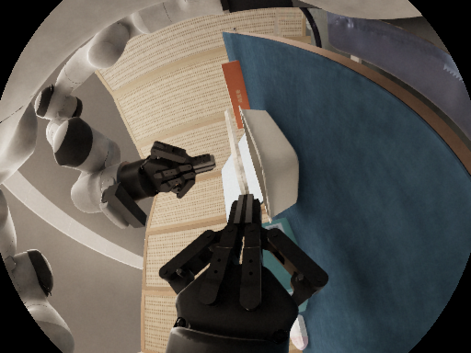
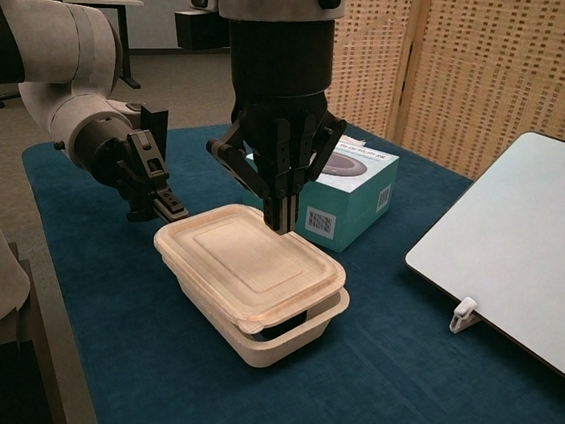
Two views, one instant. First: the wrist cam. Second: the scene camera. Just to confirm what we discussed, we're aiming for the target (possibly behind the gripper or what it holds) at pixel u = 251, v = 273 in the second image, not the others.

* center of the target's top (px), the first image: (253, 158)
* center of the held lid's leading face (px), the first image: (241, 161)
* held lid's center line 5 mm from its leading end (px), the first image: (238, 162)
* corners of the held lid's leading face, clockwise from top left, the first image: (227, 102), (243, 167), (259, 237), (240, 159)
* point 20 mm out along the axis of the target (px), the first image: (241, 161)
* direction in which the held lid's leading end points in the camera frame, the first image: [0.97, -0.23, -0.05]
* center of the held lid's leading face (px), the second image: (245, 256)
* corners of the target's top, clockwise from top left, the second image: (151, 249), (250, 218), (363, 300), (253, 360)
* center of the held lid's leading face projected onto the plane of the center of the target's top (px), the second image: (245, 271)
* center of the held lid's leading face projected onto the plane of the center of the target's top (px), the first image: (253, 158)
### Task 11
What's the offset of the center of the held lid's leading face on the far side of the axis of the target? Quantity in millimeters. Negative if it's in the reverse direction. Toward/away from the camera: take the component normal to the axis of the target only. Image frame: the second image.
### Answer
+2.2
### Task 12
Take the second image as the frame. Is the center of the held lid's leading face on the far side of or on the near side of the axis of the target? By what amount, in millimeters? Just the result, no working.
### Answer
far side, 2.2 mm
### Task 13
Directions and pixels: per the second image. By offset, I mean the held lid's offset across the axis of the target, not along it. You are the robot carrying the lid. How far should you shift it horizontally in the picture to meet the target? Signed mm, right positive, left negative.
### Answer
+6.8 mm
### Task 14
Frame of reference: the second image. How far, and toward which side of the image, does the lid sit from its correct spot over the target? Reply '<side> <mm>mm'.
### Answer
left 6.8mm
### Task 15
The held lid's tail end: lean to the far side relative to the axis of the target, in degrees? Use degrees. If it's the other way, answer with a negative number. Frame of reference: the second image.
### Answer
0
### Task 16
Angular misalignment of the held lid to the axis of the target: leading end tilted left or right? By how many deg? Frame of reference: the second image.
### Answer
right, 1°
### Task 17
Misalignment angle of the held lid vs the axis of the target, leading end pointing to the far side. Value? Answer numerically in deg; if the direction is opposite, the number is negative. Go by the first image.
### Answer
+1
